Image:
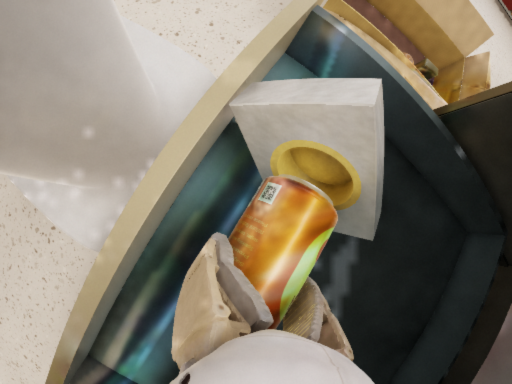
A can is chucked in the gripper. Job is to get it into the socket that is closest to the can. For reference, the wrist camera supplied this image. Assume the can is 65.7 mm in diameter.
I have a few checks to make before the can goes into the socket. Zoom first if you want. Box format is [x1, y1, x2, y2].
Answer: [210, 80, 420, 290]
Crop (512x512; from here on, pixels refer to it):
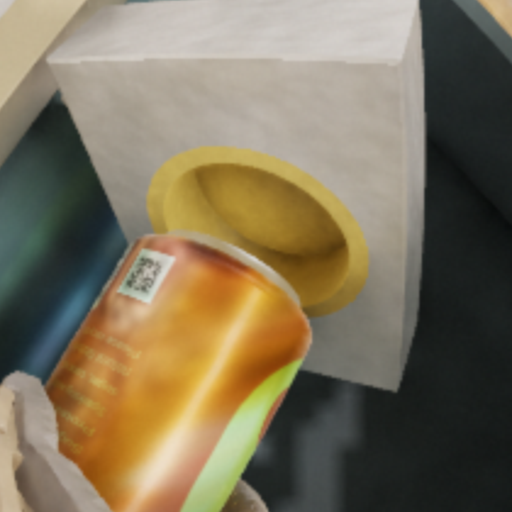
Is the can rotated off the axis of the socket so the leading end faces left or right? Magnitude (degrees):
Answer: Right, 1°
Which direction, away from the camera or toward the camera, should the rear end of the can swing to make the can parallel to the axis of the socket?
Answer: Toward
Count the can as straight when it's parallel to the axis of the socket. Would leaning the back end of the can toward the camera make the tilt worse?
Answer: No
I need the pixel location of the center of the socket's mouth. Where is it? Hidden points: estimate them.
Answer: x=253, y=242
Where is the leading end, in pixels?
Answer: x=232, y=271
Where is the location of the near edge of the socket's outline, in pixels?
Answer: x=284, y=178
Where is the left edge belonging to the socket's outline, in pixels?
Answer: x=164, y=197
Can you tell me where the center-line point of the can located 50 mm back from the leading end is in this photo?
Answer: x=155, y=408
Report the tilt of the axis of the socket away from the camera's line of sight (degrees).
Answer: 52°
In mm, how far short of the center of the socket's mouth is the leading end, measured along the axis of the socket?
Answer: 14.5 mm
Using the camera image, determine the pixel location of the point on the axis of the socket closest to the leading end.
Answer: x=237, y=273
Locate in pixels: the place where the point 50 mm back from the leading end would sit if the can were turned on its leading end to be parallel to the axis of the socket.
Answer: x=164, y=401
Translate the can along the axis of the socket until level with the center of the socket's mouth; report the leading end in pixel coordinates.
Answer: x=248, y=240
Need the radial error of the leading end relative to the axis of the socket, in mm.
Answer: 1.6 mm
